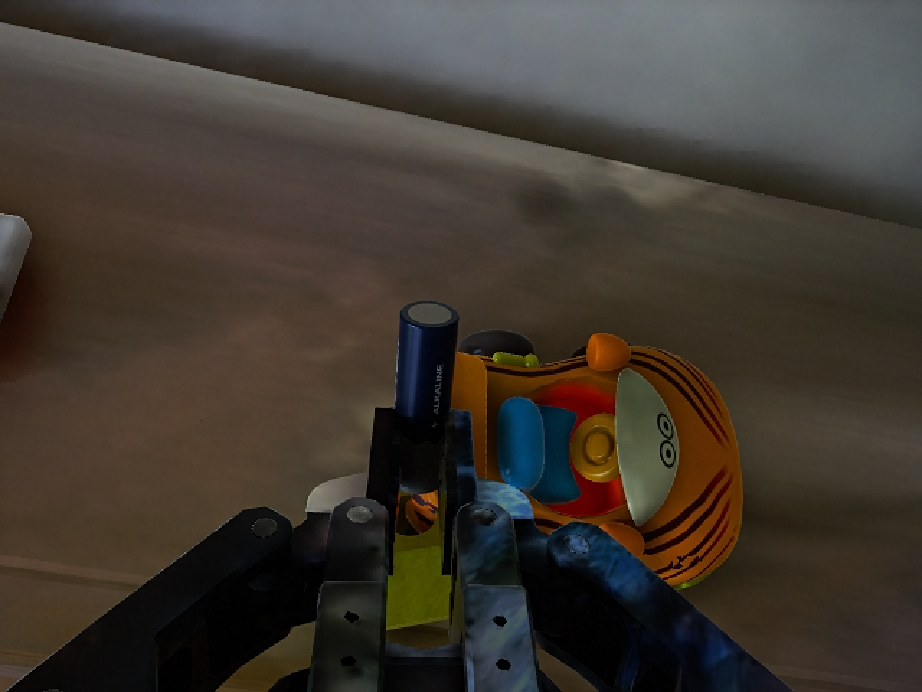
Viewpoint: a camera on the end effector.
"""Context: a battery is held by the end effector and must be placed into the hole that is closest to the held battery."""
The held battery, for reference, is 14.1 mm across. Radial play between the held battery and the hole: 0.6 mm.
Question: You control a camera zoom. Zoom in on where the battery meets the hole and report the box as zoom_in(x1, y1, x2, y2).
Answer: zoom_in(280, 330, 620, 670)
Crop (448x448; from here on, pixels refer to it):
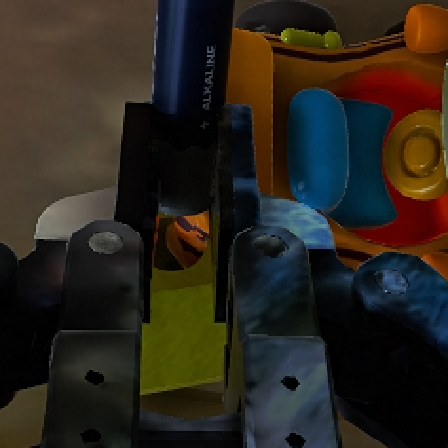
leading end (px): (180, 199)
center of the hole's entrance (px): (171, 243)
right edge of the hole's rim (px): (205, 244)
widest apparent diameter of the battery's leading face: 69 px
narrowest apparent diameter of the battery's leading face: 44 px
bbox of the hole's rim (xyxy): [137, 217, 205, 270]
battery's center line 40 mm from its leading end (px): (194, 28)
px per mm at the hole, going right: 4.5
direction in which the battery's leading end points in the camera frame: [-0.09, 0.86, 0.50]
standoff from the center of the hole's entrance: 25.8 mm
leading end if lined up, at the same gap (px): (175, 161)
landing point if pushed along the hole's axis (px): (176, 281)

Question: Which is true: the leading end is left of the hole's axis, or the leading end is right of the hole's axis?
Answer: right

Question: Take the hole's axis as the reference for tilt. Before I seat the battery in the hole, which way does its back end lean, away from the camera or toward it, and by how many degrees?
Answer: Away from the camera, by 8 degrees.

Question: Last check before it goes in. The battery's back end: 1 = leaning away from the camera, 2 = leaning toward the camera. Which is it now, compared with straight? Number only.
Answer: 1

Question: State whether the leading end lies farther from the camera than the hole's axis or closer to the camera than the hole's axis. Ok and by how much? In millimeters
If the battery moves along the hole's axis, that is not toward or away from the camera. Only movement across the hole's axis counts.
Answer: closer, 10.4 mm

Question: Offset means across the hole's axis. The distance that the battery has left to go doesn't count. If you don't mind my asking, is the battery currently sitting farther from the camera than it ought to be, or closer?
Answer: closer
